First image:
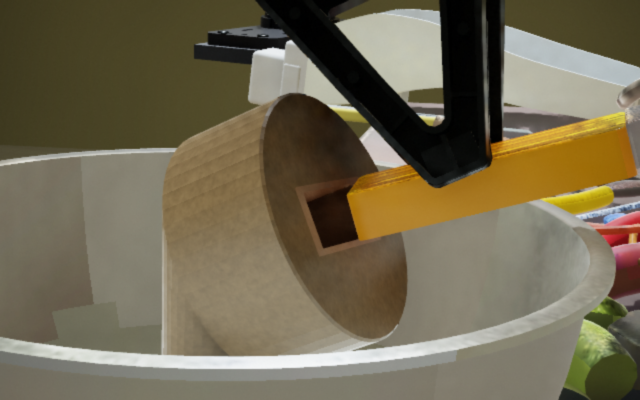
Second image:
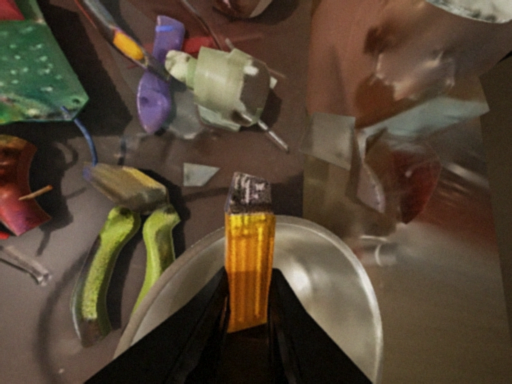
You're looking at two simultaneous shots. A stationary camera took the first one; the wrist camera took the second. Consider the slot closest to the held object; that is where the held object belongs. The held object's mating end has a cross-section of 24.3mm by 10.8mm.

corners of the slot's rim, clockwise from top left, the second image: (226, 310), (268, 317), (272, 340), (224, 334)
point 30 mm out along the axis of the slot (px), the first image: (454, 169)
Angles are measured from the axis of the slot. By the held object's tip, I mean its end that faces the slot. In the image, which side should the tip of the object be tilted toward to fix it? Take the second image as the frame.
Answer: Left
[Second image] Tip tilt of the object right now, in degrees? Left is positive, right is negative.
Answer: -14°
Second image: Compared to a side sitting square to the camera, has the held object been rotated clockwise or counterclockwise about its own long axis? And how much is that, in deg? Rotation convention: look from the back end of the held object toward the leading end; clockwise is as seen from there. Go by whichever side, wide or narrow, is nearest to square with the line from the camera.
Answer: counterclockwise, 18°
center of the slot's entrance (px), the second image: (248, 324)
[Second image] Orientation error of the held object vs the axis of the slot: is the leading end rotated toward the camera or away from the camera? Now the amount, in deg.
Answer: toward, 2°
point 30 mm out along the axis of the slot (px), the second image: (265, 283)
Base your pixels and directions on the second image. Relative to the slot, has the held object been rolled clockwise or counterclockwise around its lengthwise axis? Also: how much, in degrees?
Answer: counterclockwise, 11°
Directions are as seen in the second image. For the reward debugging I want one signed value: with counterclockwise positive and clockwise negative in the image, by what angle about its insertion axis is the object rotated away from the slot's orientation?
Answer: 11°
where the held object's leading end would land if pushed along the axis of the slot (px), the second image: (242, 324)
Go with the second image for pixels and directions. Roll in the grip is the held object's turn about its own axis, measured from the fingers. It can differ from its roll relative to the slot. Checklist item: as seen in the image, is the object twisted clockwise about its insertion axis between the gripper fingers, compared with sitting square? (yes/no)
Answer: No
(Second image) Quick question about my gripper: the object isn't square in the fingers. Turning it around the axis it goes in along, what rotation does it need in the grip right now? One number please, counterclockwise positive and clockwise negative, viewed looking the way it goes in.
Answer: -19°
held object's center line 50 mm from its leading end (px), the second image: (251, 236)
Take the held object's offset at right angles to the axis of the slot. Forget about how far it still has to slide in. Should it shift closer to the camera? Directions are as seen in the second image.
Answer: No
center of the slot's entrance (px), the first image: (339, 214)
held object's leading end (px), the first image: (356, 207)
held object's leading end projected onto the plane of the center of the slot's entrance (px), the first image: (346, 212)
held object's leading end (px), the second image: (244, 320)
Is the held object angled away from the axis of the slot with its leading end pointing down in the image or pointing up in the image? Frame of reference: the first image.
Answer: up
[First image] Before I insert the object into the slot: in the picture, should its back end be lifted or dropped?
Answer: Lifted
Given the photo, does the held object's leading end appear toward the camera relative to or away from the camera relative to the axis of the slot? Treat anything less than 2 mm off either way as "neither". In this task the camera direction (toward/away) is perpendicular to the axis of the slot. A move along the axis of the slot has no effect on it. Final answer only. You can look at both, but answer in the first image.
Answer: away
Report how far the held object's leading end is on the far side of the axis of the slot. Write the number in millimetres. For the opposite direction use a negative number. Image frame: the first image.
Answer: 3.4
